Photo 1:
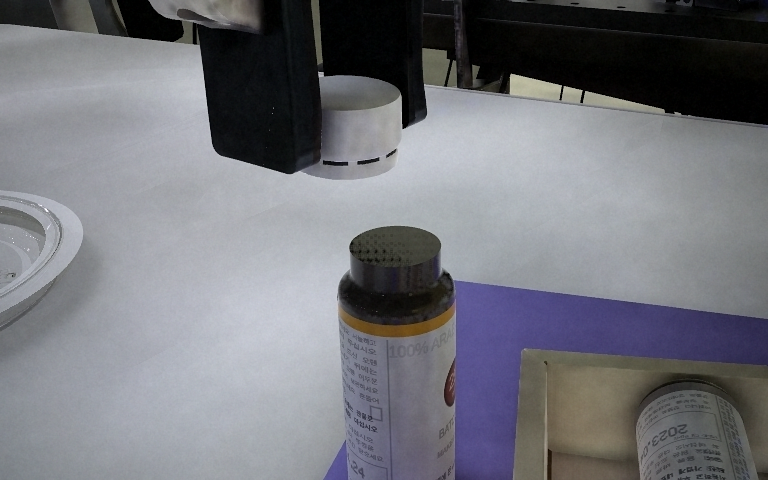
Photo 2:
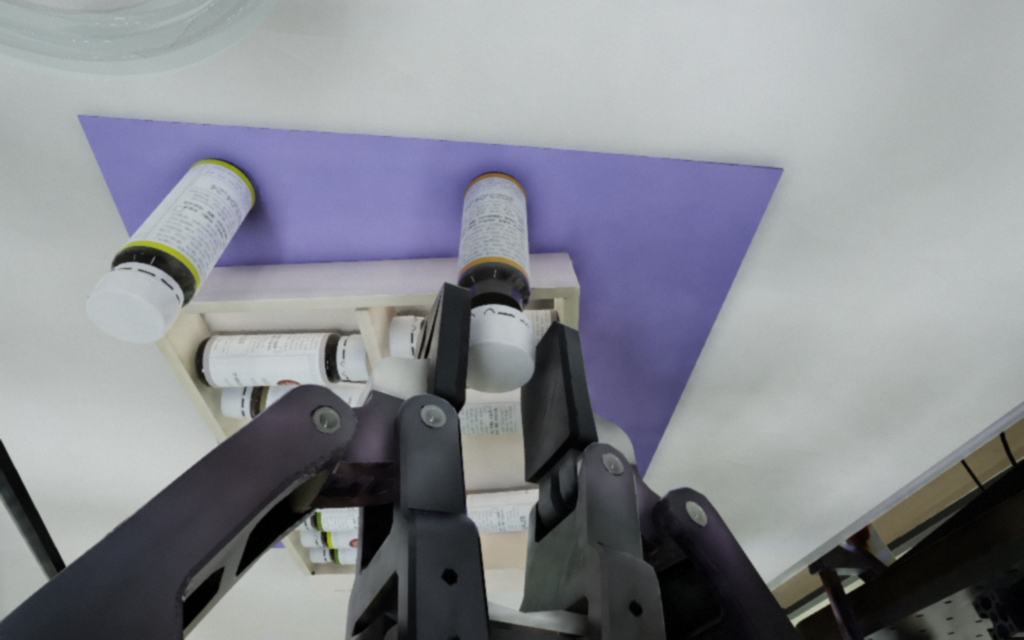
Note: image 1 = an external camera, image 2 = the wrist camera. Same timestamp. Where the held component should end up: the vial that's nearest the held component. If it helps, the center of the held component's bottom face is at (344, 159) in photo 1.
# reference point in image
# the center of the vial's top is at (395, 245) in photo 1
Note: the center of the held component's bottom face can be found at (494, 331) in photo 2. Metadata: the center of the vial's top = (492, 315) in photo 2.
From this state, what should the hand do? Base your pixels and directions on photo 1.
Swing the held component's rear end 3° to the left, pivoting on its leading end. Move the held component 9.1 mm to the right and 3.5 mm toward the viewer. Then push it straight on.
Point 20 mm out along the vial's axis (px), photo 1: (391, 149)
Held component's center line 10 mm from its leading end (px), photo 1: (344, 109)
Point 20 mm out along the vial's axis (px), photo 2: (491, 362)
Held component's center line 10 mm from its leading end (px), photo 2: (494, 358)
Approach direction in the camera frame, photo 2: [-0.01, -0.67, 0.74]
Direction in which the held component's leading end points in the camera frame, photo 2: [0.00, -0.72, 0.70]
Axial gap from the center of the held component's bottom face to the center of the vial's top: 17.3 mm
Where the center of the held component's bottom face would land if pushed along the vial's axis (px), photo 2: (495, 290)
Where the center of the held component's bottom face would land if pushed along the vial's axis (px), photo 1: (349, 239)

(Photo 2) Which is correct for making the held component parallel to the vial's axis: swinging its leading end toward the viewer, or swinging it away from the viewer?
Away

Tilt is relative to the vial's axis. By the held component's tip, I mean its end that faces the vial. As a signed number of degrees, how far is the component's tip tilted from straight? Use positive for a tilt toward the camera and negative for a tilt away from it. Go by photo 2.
+3°
